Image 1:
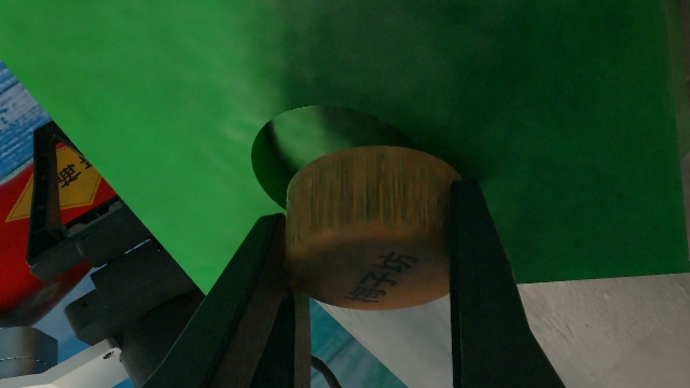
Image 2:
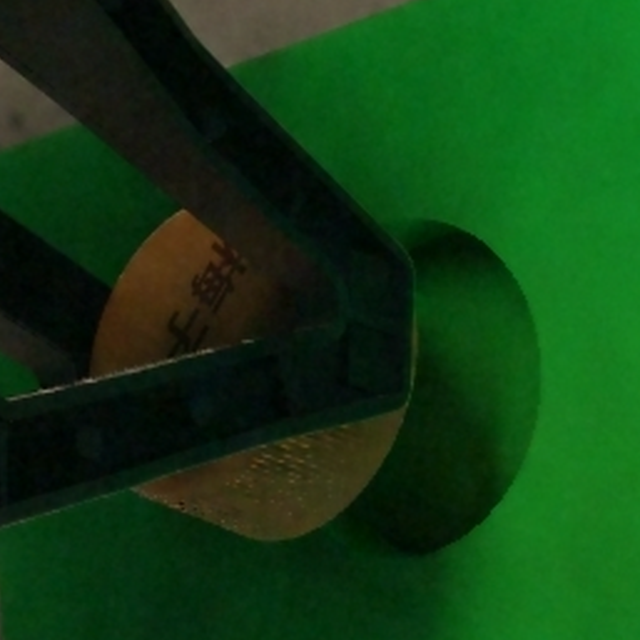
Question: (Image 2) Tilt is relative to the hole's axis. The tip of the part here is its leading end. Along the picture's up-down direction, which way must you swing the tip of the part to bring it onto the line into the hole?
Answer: Upward

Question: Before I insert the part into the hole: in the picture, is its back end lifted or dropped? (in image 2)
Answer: Lifted

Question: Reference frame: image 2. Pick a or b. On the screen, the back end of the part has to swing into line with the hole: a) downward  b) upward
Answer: a

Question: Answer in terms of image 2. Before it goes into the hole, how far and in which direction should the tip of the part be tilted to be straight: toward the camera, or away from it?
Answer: 10° away from the camera

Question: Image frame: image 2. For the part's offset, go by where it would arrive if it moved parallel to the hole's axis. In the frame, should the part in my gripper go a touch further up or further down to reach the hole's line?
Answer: up

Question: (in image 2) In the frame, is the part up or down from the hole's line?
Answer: It's down from the line in the frame.

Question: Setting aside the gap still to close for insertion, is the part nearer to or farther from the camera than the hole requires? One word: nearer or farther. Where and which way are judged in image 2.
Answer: farther

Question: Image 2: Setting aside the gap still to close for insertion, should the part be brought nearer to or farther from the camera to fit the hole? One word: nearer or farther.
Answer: nearer

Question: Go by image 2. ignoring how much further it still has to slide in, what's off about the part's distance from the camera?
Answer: it's too far
